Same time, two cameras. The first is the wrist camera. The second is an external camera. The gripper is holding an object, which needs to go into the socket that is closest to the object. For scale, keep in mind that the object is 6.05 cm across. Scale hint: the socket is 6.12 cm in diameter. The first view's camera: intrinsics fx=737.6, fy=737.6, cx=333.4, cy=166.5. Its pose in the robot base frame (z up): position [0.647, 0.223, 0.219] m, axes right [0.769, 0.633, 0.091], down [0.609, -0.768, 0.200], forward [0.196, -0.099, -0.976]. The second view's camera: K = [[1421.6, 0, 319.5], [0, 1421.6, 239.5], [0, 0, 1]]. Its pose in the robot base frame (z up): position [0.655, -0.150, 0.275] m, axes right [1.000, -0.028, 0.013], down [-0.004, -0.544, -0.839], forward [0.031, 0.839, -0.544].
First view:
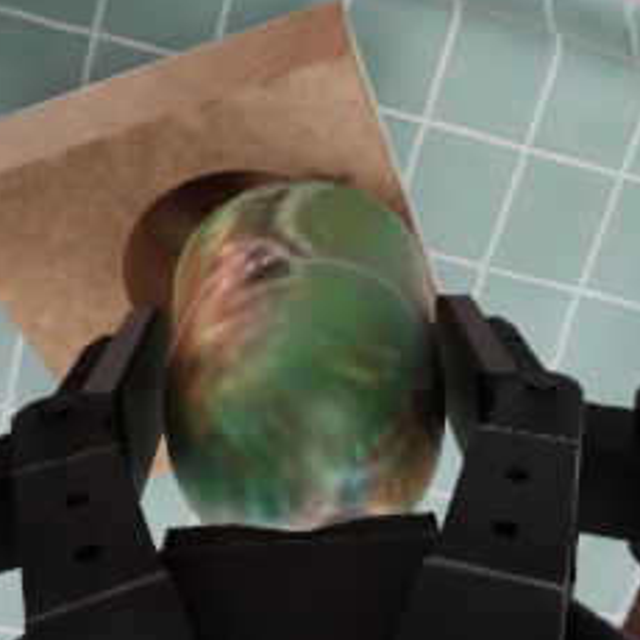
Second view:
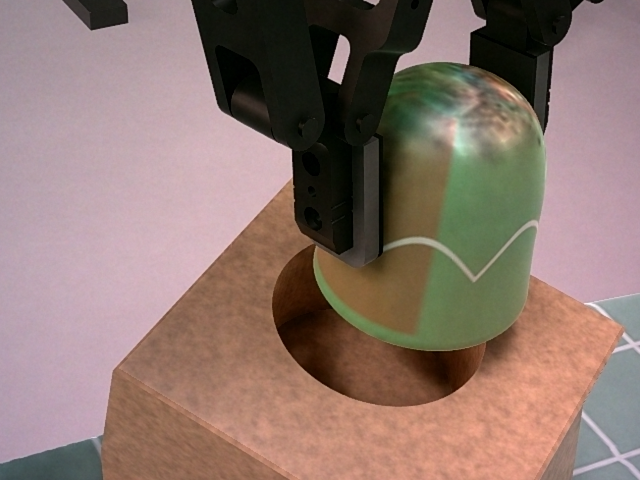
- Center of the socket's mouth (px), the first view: [247, 276]
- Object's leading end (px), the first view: [302, 294]
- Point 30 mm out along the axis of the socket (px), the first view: [241, 362]
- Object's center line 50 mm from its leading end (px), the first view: [305, 444]
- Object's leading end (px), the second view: [420, 273]
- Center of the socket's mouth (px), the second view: [380, 316]
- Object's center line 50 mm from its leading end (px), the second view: [449, 133]
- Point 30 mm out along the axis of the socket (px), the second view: [405, 245]
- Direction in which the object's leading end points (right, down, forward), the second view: [-0.10, 0.74, 0.67]
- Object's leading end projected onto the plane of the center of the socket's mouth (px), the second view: [412, 294]
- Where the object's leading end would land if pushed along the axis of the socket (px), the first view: [301, 271]
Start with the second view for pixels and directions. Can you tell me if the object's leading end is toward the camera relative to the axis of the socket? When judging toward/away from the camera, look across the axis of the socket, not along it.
No
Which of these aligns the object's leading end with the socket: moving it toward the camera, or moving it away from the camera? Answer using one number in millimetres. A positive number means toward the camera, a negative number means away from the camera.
12.0
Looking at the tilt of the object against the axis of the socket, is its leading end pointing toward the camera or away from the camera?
Toward
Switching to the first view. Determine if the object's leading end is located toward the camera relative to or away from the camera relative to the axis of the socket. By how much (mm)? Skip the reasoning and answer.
Toward, 1.6 mm
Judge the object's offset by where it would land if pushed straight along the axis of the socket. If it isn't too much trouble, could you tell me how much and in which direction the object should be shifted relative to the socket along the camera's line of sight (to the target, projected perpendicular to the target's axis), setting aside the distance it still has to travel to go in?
1.6 mm away from the camera
